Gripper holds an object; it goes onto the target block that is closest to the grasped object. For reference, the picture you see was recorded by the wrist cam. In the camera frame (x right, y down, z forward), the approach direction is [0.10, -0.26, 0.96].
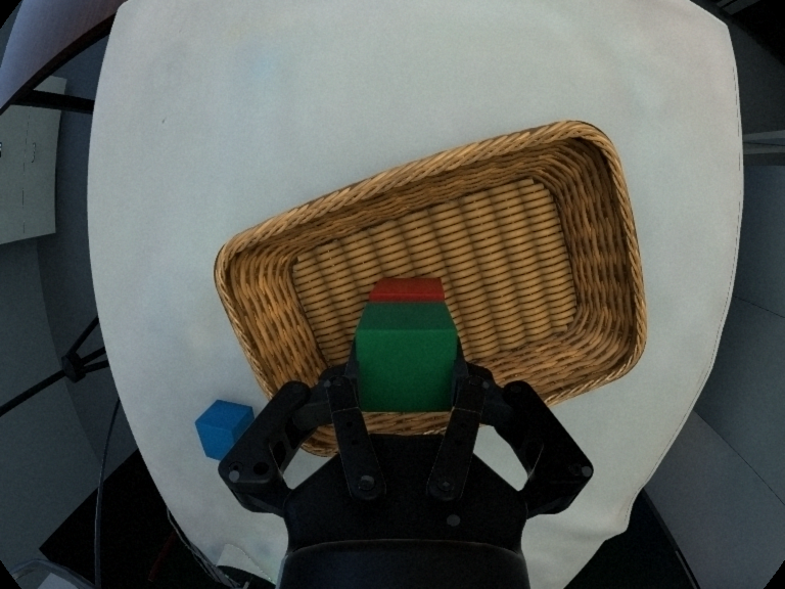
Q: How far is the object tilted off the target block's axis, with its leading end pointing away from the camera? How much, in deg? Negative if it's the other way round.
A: 0

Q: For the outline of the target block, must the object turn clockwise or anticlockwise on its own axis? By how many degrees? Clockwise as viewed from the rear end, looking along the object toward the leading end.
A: anticlockwise, 1°

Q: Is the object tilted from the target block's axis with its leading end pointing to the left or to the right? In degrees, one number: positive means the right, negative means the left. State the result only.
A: -3

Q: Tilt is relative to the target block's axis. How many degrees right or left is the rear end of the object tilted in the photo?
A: 3° right.

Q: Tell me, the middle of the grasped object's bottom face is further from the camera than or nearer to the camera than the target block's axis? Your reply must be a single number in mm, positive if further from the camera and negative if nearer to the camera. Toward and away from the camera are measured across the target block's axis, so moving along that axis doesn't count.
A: +2.5

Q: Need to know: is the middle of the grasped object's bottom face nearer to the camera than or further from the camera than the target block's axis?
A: further

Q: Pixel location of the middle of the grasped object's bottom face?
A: (406, 337)

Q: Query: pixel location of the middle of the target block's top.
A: (407, 329)

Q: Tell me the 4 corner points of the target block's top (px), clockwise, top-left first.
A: (368, 293), (444, 292), (443, 362), (372, 362)

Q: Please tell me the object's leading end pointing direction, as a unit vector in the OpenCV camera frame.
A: [0.04, -0.26, 0.97]

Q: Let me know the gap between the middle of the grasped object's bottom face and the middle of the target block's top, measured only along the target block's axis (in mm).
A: 8.4 mm

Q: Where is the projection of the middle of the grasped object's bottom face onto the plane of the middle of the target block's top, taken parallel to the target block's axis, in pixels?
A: (406, 332)
